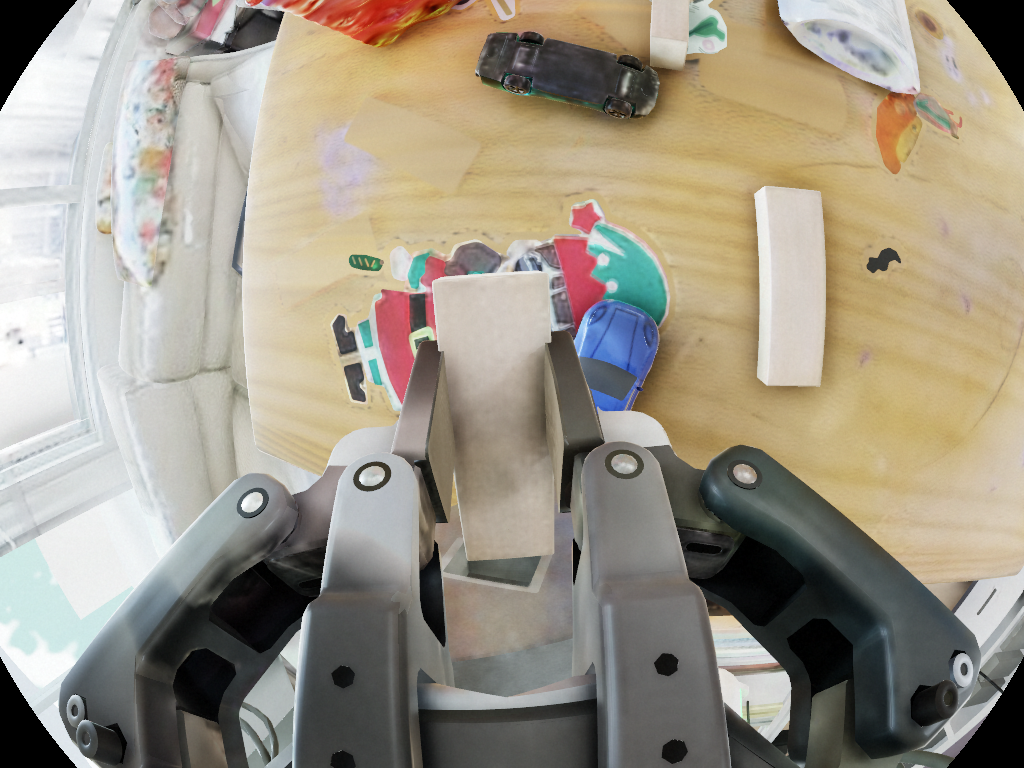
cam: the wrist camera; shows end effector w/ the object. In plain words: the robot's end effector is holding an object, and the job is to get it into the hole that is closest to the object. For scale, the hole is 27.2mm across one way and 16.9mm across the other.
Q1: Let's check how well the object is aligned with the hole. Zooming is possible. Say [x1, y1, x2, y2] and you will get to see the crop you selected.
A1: [210, 150, 730, 670]
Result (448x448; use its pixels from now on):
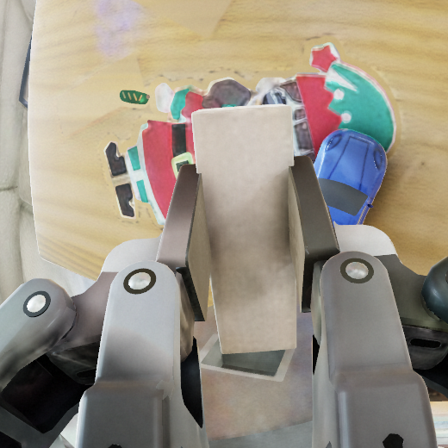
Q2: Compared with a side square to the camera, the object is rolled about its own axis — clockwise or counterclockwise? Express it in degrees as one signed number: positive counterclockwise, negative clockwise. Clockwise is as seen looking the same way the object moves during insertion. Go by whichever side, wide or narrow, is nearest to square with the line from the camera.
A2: 0
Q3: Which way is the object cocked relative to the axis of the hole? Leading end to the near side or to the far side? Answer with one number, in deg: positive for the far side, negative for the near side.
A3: 5
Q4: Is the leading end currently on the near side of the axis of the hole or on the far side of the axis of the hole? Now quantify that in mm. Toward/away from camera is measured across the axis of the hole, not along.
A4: 1.8 mm to the near side
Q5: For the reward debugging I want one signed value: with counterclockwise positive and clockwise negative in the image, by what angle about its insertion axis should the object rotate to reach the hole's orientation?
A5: -21°
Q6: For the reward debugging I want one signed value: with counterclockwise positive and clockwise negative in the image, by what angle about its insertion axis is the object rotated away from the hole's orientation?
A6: 21°
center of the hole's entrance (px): (244, 355)
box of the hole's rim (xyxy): [200, 337, 286, 376]
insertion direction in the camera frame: [0.06, 0.97, 0.23]
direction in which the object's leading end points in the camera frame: [0.05, 0.95, 0.32]
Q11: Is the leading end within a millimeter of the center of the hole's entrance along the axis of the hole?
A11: no
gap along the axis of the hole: 8.6 mm
